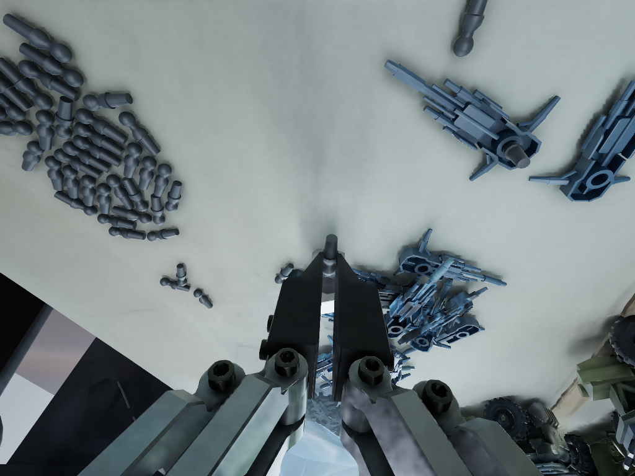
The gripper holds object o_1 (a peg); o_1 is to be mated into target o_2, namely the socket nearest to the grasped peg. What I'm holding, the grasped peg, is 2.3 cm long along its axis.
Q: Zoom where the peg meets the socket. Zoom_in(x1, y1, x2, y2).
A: zoom_in(270, 210, 370, 310)
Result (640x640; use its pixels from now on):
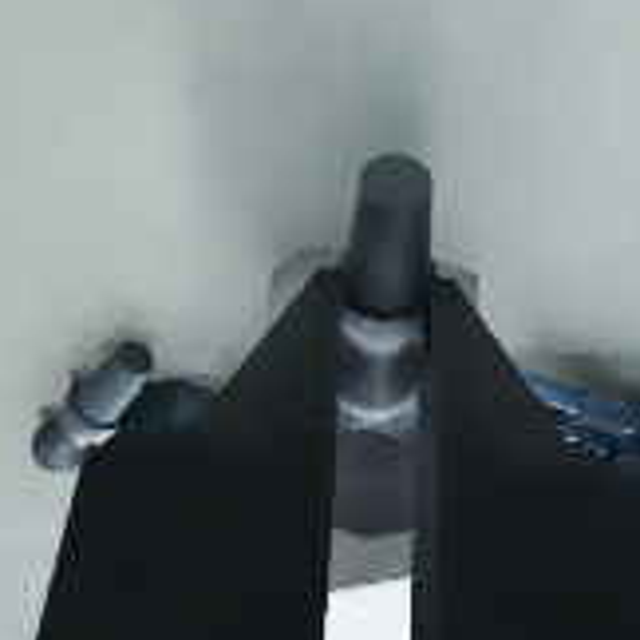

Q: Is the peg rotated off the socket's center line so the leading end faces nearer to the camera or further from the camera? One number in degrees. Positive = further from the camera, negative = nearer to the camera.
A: -18

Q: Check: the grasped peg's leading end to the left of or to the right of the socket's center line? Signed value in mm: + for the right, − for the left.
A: -0.5

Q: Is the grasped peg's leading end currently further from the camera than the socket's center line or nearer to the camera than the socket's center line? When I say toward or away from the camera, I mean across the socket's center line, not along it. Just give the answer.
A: further

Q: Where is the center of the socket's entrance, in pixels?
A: (371, 456)

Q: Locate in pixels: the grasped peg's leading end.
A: (372, 396)

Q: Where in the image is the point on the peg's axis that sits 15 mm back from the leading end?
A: (387, 263)

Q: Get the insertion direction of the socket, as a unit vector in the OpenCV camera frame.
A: [-0.01, 0.41, 0.91]

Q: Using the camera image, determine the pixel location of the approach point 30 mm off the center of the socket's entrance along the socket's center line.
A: (391, 324)

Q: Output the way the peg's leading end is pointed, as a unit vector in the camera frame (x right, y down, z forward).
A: [-0.04, 0.67, 0.74]

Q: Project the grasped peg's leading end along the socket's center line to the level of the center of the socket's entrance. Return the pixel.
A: (366, 445)

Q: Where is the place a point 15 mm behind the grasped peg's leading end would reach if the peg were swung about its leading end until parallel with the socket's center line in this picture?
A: (382, 325)
